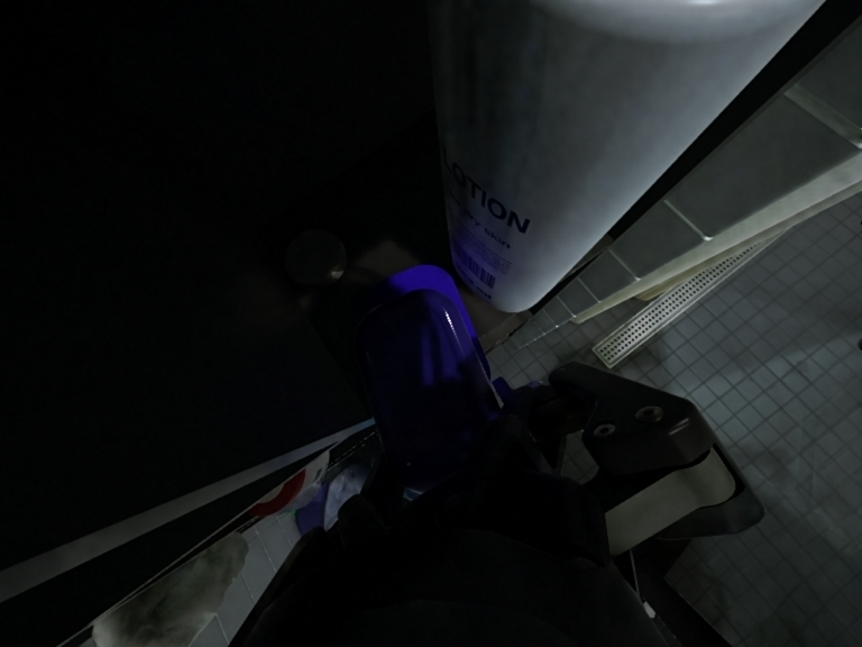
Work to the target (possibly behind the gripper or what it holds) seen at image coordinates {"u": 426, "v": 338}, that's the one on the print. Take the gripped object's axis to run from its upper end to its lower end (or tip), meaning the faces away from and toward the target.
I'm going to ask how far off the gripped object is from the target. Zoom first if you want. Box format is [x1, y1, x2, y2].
[160, 137, 670, 647]
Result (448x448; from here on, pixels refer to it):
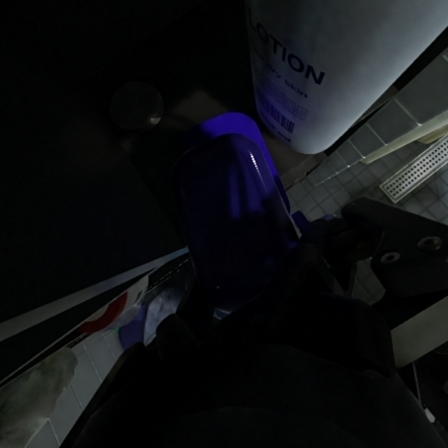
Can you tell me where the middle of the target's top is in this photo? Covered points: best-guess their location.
(233, 177)
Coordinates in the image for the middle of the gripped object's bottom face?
(232, 216)
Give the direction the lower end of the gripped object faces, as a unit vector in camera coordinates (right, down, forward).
[0.22, 0.21, 0.95]
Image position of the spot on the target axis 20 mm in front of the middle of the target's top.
(230, 173)
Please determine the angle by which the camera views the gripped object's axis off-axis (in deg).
14 deg
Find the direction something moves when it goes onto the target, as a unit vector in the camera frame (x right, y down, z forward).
[0.11, 0.20, 0.97]
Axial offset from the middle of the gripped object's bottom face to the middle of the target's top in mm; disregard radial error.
Hard to tell when looking along the axis: probably 19 to 40 mm. A side view would settle it.
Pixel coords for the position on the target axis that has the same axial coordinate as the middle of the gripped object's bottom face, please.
(227, 169)
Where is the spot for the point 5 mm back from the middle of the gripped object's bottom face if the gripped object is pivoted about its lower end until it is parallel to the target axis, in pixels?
(231, 216)
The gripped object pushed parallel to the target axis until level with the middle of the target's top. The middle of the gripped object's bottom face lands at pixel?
(238, 216)
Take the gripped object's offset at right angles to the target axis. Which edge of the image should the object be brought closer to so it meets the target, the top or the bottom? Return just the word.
top
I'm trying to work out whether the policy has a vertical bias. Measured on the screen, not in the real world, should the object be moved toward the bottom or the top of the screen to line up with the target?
Top
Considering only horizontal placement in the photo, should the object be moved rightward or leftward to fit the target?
It should be moved leftward.
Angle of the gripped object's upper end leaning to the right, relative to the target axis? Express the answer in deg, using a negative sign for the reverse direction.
-6
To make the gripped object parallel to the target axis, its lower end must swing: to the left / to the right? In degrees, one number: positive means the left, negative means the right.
+6
